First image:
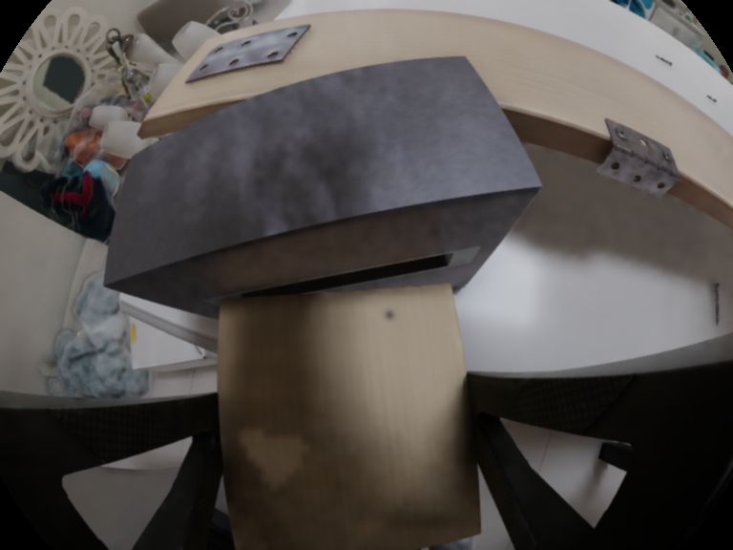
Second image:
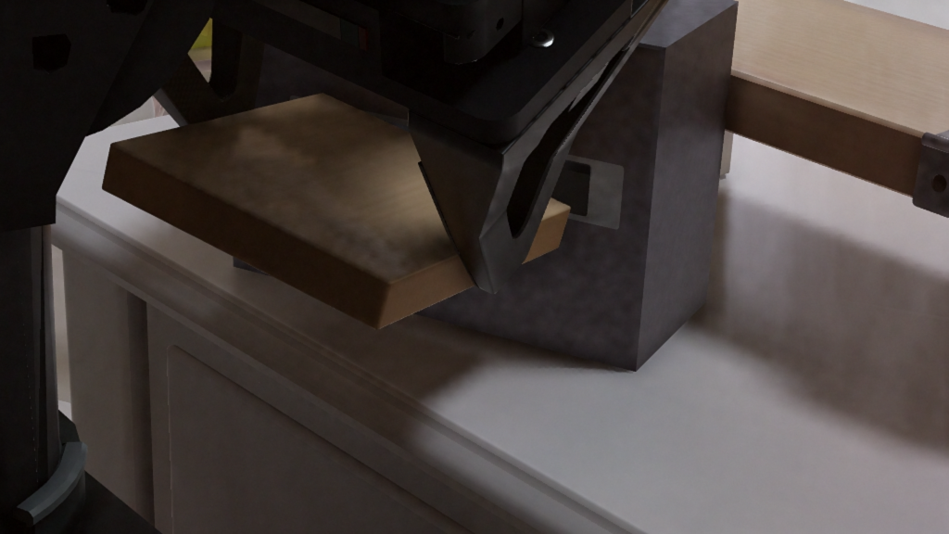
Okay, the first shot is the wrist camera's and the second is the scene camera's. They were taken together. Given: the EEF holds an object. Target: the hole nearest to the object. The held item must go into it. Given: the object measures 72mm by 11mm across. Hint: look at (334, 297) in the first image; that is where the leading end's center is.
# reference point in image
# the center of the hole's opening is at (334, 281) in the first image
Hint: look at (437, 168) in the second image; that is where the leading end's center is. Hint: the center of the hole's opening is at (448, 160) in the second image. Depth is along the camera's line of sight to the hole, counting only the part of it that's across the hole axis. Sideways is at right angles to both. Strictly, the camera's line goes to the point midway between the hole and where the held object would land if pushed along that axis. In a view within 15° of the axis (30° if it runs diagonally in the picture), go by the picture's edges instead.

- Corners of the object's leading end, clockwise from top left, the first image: (219, 298), (451, 282), (441, 294), (232, 308)
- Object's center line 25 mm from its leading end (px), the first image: (340, 378)
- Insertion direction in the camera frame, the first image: [-0.16, -0.94, 0.29]
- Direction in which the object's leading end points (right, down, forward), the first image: [-0.09, -0.91, 0.40]
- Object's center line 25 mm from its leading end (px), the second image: (382, 186)
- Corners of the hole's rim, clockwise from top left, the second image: (318, 106), (591, 165), (587, 217), (317, 155)
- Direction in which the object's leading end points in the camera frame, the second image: [0.49, -0.21, 0.85]
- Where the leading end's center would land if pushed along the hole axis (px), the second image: (446, 162)
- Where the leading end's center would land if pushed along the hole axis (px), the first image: (332, 282)
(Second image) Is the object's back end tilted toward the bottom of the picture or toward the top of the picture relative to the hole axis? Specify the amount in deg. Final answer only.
7° up
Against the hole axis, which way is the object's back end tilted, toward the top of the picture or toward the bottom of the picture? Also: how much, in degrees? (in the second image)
7° up
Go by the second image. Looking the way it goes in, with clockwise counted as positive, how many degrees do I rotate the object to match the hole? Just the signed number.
-11
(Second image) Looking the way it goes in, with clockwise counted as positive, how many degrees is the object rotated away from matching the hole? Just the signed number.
+11
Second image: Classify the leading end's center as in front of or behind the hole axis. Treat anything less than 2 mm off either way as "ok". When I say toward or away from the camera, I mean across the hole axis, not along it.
ok
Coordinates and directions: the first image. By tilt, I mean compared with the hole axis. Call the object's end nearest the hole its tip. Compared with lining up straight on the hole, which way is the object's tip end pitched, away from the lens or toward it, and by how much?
Away from the lens, 6°
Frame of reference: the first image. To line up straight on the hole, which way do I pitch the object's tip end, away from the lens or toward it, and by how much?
Toward the lens, 6°
